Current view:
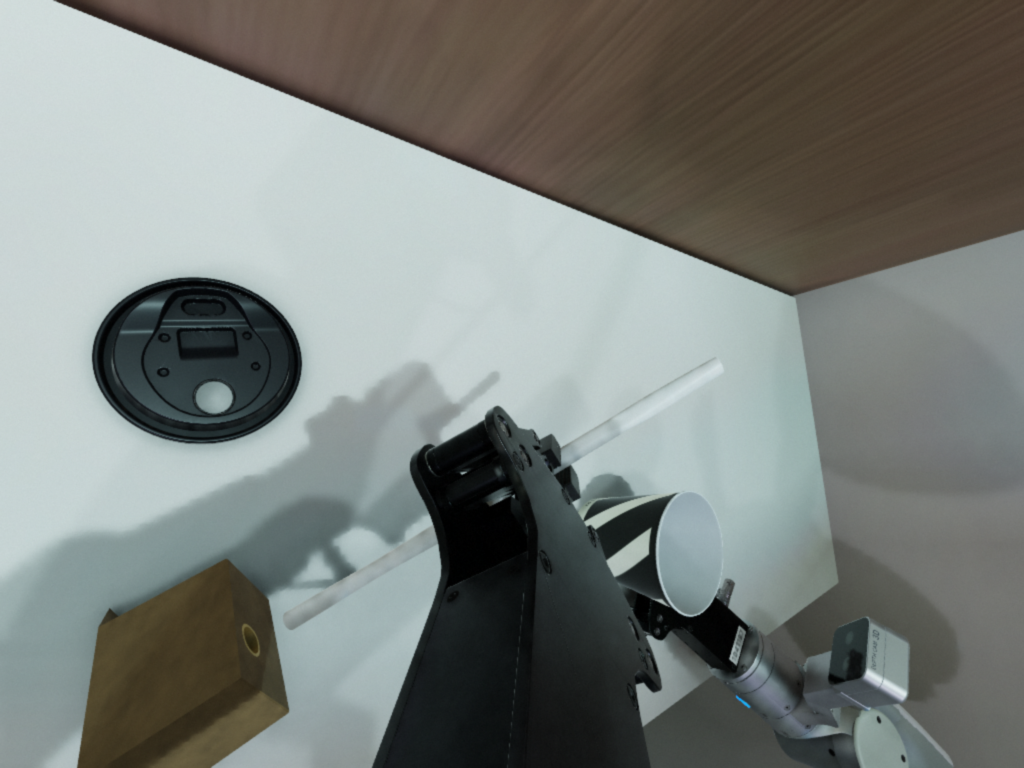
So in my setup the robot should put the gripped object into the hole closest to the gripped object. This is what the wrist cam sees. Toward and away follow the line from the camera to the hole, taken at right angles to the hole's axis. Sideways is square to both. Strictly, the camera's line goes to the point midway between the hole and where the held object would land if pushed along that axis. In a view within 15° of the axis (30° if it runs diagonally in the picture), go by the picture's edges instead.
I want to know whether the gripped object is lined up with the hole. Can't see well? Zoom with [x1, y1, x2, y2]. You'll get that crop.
[230, 560, 350, 680]
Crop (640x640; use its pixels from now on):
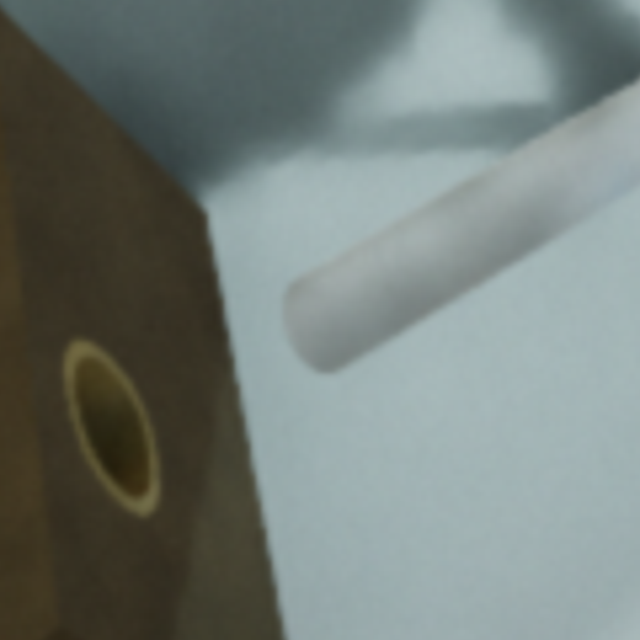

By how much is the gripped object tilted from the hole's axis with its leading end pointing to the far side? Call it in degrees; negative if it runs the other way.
24

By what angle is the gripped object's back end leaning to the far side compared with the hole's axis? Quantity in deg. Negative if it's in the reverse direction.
-24

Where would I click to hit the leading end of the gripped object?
(319, 323)

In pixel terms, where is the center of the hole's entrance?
(113, 425)

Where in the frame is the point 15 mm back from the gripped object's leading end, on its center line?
(480, 227)

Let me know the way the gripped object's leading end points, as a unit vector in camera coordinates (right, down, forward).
[-0.86, 0.52, 0.02]

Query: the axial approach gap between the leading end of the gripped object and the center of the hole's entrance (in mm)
14.9 mm

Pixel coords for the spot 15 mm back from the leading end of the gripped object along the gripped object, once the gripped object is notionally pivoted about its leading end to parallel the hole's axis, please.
(508, 206)

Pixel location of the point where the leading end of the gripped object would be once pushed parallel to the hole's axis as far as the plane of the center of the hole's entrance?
(118, 448)

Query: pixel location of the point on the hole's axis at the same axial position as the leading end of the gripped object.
(313, 302)
